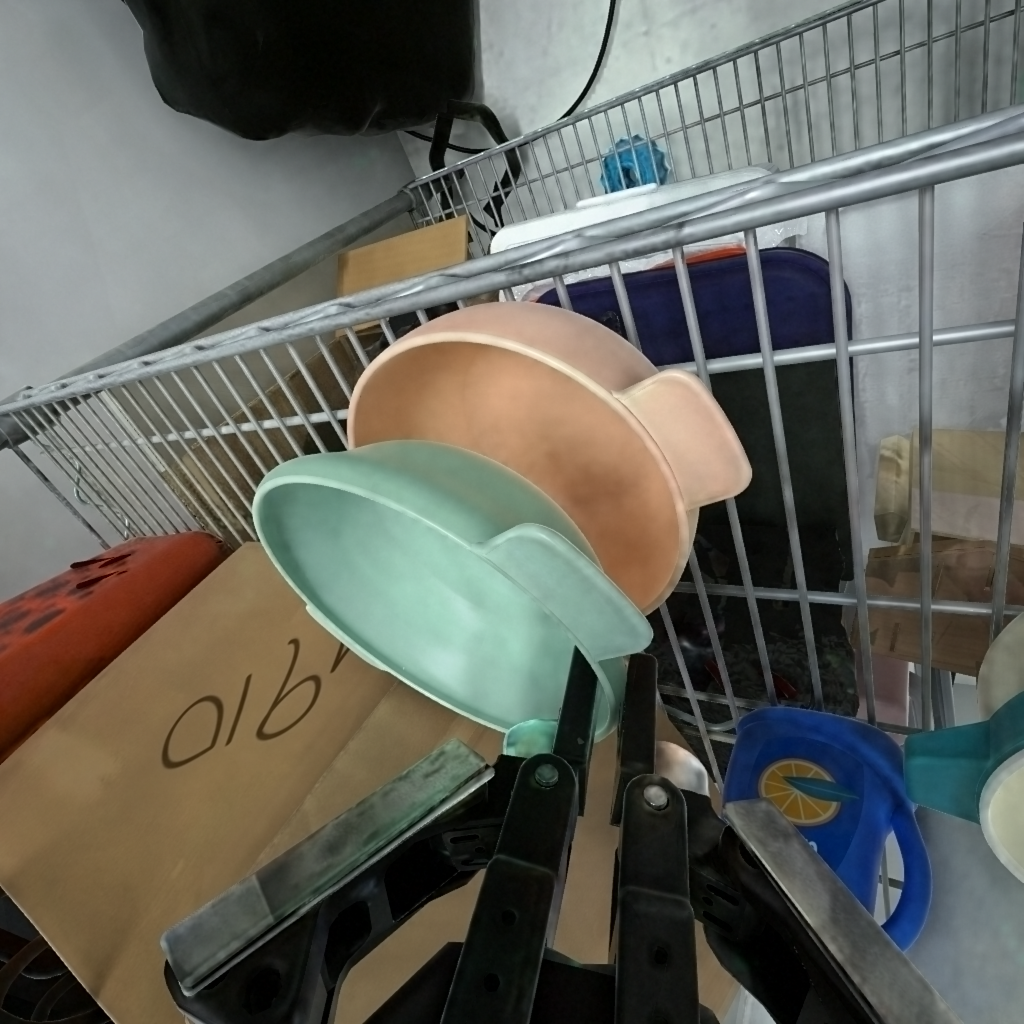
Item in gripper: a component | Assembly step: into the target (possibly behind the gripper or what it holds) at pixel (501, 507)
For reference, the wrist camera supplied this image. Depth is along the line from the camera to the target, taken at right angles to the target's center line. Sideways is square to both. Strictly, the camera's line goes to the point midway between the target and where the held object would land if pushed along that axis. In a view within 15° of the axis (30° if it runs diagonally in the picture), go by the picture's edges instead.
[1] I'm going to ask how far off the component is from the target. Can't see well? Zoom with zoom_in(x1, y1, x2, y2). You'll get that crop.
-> zoom_in(210, 160, 800, 750)
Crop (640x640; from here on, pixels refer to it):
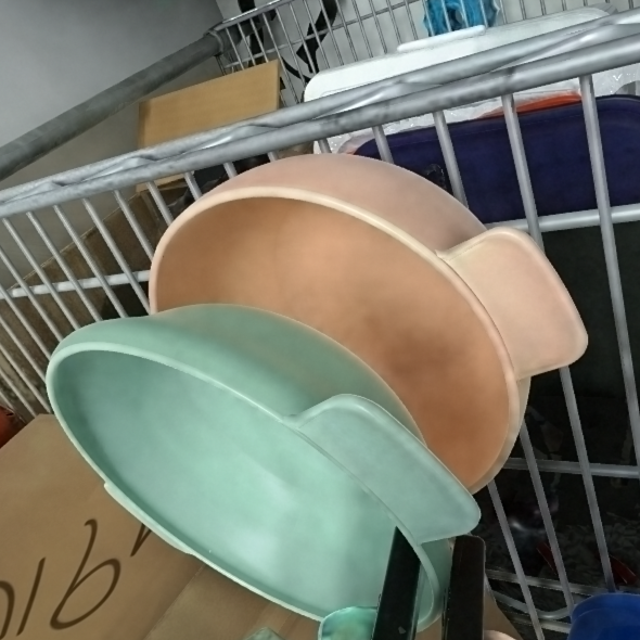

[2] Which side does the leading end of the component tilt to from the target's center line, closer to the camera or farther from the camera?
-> Closer

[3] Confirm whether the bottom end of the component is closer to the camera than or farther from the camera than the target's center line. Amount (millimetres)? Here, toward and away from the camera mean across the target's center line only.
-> 6 mm farther
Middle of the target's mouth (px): (316, 377)
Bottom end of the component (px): (300, 406)
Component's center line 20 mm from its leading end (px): (265, 458)
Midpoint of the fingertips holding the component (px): (436, 560)
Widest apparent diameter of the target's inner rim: 393 px
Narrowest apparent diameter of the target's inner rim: 258 px
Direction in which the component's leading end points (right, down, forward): [0.47, -0.70, 0.53]
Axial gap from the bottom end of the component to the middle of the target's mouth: 8 mm
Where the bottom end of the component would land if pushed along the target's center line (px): (312, 389)
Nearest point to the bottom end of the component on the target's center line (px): (303, 394)
